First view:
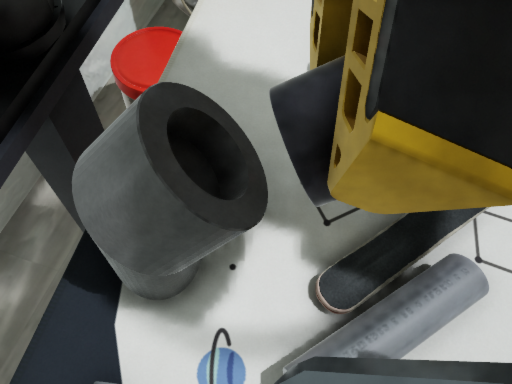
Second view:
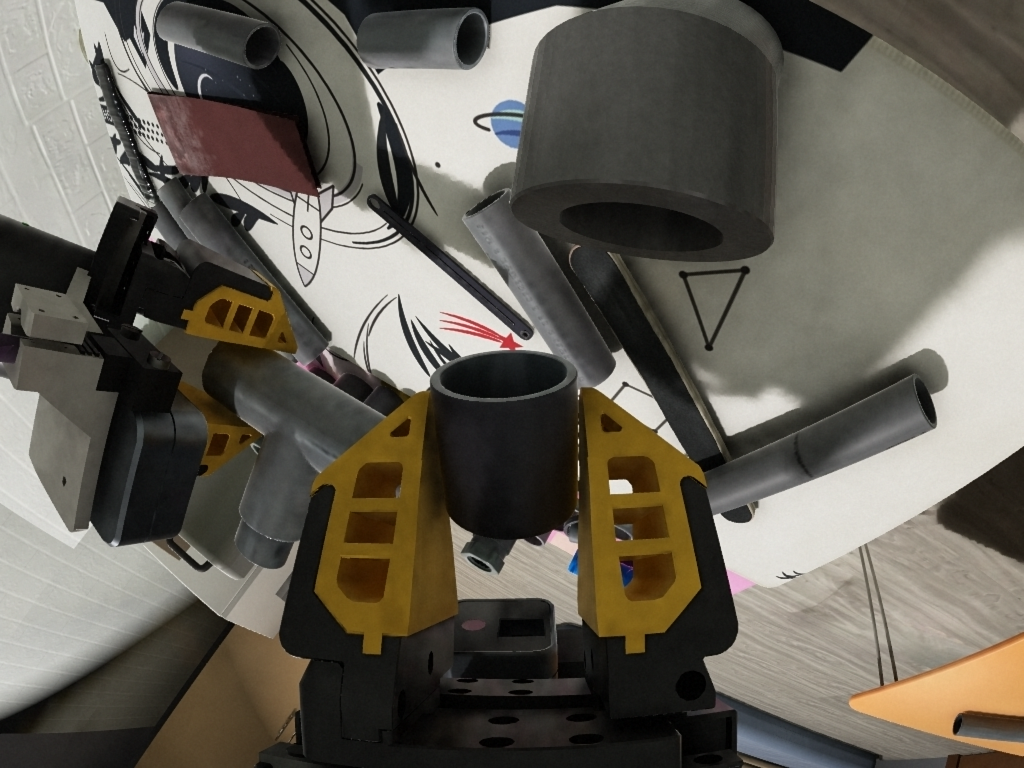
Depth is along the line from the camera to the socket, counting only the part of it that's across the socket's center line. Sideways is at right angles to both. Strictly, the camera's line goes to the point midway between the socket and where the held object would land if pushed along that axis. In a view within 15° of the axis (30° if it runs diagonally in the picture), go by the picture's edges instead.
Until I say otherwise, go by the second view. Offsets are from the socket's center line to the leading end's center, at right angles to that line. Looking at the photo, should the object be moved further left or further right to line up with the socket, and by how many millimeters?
Further right, 27 mm
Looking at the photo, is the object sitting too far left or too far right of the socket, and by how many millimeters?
Too far left, 27 mm
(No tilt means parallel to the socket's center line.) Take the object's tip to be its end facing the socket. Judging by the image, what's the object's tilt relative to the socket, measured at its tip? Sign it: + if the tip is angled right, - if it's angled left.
-9°
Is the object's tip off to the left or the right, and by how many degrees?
The left, 9°
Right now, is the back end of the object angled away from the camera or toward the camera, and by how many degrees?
Away from the camera, 20 degrees
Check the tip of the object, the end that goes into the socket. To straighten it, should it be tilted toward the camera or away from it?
Away from it
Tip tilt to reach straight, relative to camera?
20° away from the camera.
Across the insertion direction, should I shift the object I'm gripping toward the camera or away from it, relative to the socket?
I should shift it toward the camera.
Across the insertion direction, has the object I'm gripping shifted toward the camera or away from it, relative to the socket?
It has shifted away from the camera.
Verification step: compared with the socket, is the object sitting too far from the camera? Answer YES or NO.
YES
